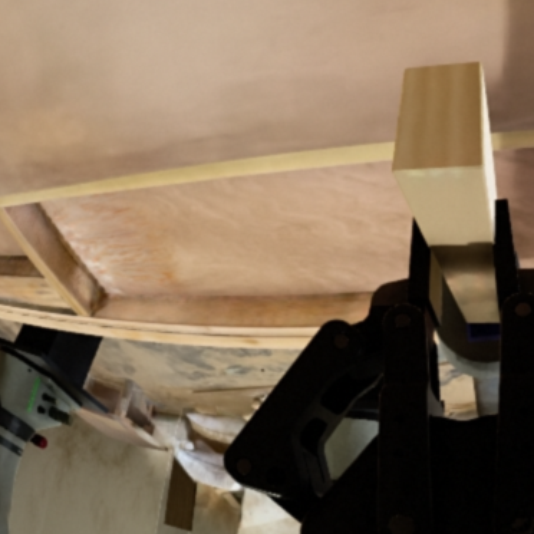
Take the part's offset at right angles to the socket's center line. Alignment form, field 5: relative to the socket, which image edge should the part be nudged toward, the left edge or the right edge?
Right edge
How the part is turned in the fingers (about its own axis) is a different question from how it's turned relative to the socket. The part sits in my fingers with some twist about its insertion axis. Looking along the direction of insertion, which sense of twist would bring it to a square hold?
Counterclockwise
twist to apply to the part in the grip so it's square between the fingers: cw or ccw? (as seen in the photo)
ccw
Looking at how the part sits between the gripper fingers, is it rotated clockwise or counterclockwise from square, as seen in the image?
Clockwise
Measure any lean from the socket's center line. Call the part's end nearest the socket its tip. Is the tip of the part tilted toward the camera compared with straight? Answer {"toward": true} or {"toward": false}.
{"toward": false}
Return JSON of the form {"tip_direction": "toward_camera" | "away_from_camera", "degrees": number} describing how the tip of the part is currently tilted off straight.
{"tip_direction": "away_from_camera", "degrees": 7.8}
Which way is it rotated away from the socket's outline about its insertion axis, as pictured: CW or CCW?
CW
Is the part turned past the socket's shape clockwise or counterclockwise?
clockwise
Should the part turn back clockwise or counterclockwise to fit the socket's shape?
counterclockwise
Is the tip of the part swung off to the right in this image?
Yes.
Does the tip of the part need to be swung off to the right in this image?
No.
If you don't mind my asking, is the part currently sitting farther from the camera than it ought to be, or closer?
farther
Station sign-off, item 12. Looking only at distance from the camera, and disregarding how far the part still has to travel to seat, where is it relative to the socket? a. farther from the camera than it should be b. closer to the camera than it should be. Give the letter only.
a
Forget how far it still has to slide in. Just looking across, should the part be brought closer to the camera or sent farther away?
closer
